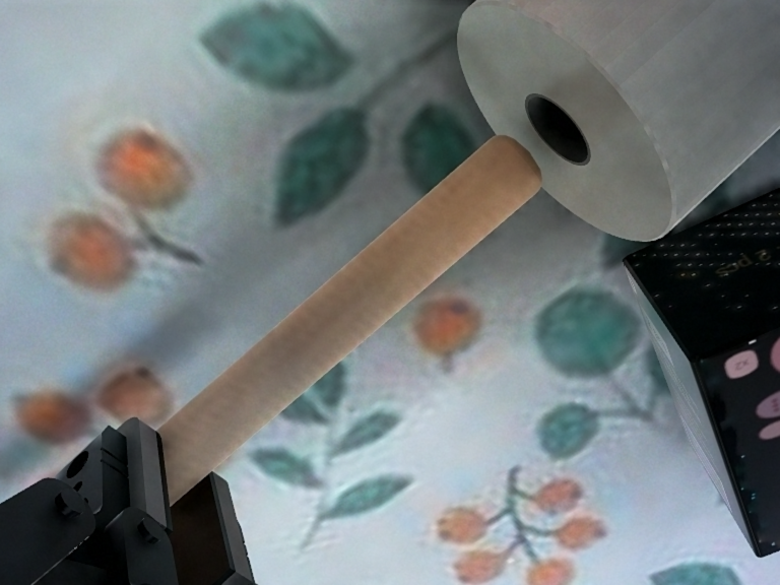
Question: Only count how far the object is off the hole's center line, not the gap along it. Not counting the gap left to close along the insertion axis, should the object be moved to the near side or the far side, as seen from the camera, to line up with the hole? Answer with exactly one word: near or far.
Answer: near
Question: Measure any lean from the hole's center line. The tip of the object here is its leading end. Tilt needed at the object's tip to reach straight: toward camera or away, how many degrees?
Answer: Away, 15°
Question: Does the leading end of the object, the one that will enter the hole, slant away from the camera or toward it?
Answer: toward
